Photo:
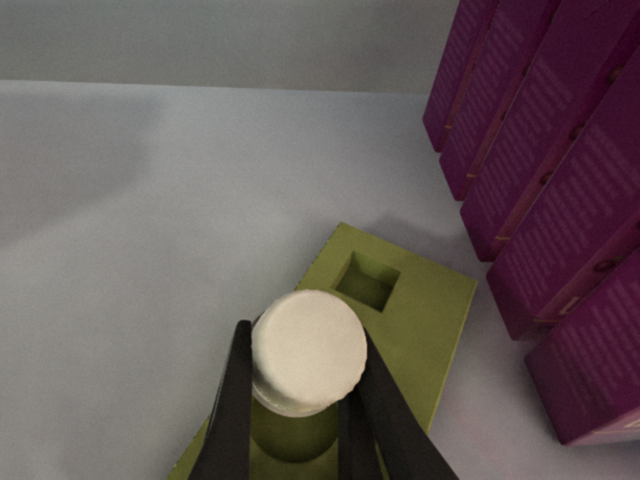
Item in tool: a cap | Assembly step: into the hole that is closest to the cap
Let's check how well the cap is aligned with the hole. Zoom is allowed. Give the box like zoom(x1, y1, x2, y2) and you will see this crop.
zoom(190, 230, 440, 480)
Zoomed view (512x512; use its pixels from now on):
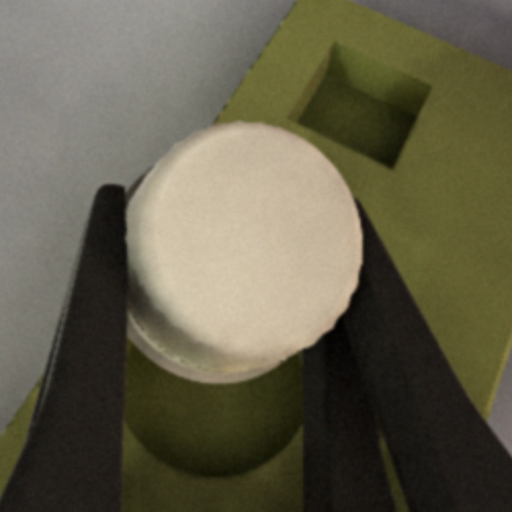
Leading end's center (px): [216, 261]
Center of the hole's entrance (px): [216, 366]
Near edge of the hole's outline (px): [203, 476]
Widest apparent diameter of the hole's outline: 206 px
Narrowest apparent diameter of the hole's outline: 200 px
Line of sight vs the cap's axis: 17.6°
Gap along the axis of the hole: 30.6 mm
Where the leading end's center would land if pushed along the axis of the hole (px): [208, 338]

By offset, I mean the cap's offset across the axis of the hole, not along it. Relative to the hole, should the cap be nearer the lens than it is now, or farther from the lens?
Nearer

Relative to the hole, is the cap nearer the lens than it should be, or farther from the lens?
Farther

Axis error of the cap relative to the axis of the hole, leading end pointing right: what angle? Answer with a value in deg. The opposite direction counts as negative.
-13.3

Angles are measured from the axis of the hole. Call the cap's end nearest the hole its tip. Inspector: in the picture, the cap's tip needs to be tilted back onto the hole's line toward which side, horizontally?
Right

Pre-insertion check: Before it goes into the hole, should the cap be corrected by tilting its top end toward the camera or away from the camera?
Its top end should be tilted 12.5° away from the camera.
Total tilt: 18.2°
